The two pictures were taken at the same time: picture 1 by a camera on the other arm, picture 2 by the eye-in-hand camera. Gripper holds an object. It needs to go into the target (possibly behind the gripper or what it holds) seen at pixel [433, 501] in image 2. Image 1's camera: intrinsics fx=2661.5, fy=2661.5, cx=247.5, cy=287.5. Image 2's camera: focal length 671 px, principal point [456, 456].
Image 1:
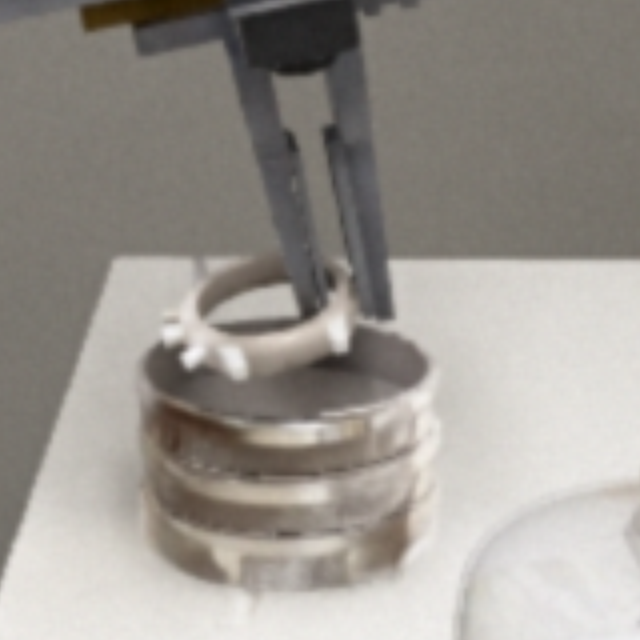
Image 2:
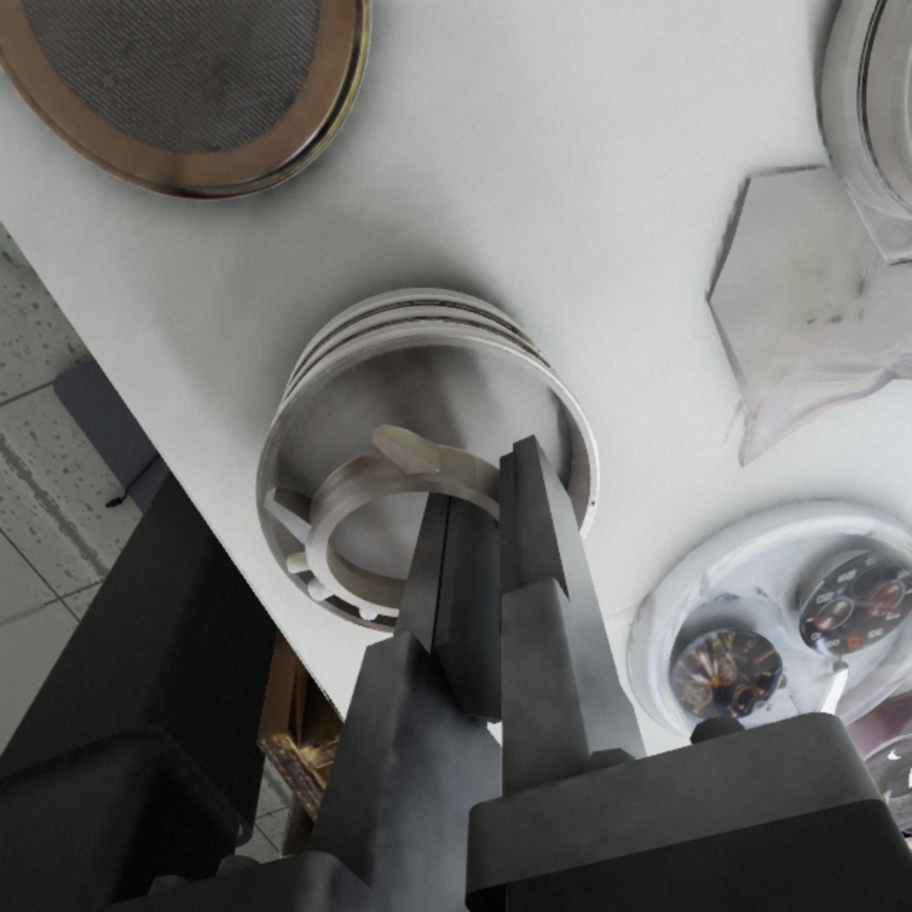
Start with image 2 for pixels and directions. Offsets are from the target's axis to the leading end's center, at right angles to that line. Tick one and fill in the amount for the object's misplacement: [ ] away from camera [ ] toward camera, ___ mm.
Toward camera, 1.2 mm
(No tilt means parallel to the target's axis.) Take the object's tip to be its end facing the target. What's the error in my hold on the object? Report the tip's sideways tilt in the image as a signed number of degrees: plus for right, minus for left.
4°
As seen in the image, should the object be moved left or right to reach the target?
Right
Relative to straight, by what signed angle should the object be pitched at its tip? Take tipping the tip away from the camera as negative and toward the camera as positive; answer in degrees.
-16°
